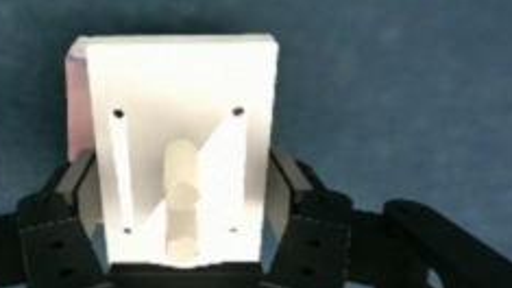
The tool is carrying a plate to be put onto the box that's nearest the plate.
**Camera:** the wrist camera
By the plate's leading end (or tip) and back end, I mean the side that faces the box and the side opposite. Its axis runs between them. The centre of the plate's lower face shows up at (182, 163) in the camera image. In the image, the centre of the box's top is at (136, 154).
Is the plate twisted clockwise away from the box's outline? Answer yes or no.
No

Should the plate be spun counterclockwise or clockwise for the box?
Clockwise

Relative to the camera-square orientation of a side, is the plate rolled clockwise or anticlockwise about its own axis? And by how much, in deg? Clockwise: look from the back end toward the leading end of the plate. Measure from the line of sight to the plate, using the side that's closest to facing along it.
0°

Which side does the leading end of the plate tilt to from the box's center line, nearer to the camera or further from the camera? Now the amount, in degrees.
1° further

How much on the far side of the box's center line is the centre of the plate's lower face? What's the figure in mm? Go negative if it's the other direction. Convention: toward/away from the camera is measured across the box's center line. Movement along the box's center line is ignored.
+0.8

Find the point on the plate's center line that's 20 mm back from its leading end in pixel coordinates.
(183, 196)

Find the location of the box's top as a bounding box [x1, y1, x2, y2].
[64, 55, 218, 233]

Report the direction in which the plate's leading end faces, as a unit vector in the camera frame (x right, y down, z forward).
[0.00, -0.41, 0.91]

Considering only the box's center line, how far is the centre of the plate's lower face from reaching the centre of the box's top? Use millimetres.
2.3 mm

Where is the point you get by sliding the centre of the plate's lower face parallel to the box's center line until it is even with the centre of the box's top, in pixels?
(182, 159)

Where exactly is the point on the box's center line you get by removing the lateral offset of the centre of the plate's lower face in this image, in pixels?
(136, 157)
